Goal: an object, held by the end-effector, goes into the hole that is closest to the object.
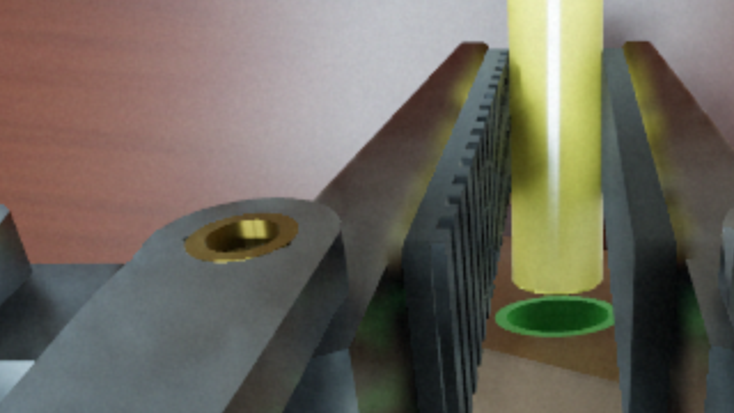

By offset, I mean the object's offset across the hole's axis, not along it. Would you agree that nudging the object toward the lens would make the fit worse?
Yes
